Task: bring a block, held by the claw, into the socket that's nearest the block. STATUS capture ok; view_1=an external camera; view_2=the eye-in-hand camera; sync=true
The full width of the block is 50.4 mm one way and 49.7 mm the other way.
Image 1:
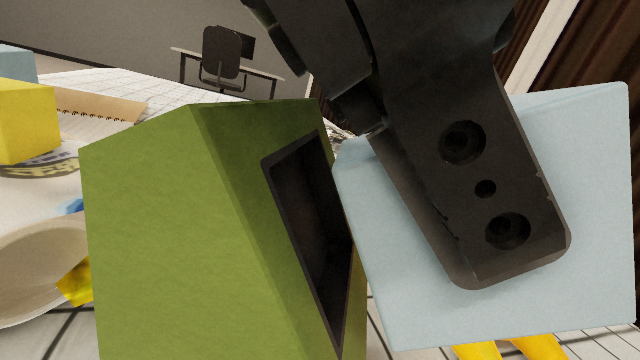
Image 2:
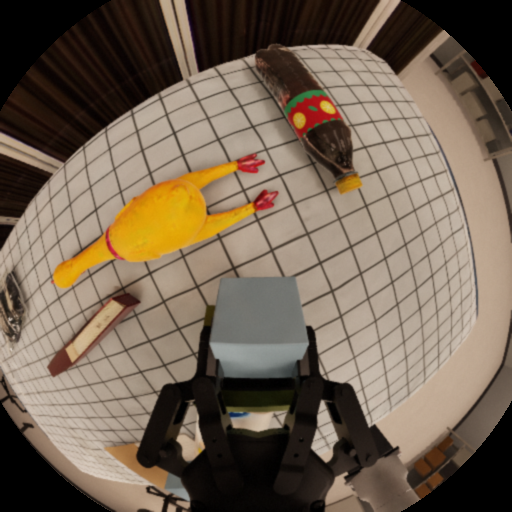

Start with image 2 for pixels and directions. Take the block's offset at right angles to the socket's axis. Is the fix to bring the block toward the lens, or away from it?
Toward the lens, 3.4 mm.

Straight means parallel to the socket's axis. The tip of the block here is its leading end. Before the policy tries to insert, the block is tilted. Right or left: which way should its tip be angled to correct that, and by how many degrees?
Left, 4 degrees

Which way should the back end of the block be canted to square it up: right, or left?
It should be canted right.

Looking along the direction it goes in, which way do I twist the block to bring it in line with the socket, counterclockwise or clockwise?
Twist it 2° counterclockwise.

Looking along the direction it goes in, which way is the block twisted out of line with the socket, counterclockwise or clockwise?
It's twisted 2° clockwise out of line.

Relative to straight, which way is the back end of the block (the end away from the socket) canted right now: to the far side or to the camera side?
Camera side

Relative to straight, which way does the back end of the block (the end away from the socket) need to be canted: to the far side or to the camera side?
Far side
